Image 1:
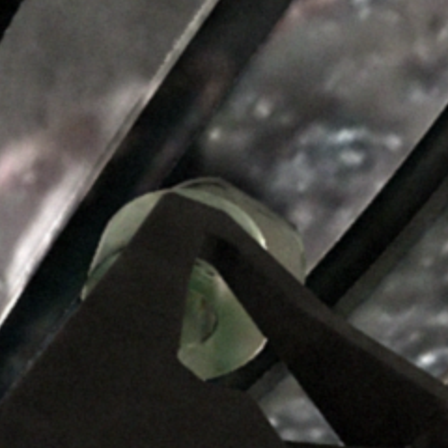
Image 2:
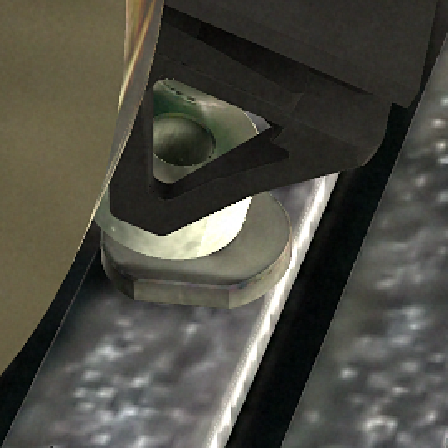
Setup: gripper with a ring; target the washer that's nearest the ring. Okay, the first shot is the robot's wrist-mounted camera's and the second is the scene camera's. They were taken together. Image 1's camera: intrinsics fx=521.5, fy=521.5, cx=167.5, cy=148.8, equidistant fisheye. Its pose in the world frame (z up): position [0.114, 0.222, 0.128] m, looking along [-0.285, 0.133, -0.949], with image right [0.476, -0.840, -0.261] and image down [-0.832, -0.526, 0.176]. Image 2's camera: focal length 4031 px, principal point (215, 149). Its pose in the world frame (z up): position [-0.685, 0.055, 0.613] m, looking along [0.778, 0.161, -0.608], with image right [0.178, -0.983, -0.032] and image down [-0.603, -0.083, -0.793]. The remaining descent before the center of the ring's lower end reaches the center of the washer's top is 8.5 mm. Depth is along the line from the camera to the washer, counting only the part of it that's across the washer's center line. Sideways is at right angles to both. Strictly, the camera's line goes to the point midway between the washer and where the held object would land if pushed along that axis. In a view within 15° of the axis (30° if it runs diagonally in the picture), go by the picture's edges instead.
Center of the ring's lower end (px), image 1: (182, 262)
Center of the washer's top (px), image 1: (214, 270)
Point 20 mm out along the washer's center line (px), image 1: (198, 305)
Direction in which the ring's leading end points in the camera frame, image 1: [0.09, -0.40, 0.91]
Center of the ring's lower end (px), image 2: (163, 197)
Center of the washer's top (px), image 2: (196, 231)
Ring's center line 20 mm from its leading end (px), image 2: (179, 141)
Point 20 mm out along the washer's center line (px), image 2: (193, 165)
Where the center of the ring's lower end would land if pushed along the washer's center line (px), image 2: (164, 224)
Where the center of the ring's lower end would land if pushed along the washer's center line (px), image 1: (190, 249)

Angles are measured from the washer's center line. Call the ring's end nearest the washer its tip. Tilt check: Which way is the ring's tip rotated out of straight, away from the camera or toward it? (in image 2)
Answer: The tip is rotated 10° away from the camera.

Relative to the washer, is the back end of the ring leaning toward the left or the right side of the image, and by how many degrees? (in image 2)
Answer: Toward the right side, 13 degrees

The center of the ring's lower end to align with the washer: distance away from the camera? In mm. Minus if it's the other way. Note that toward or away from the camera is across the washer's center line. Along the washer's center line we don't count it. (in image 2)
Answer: -3

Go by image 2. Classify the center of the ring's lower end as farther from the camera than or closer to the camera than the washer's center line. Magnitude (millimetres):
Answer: Farther, 3 mm
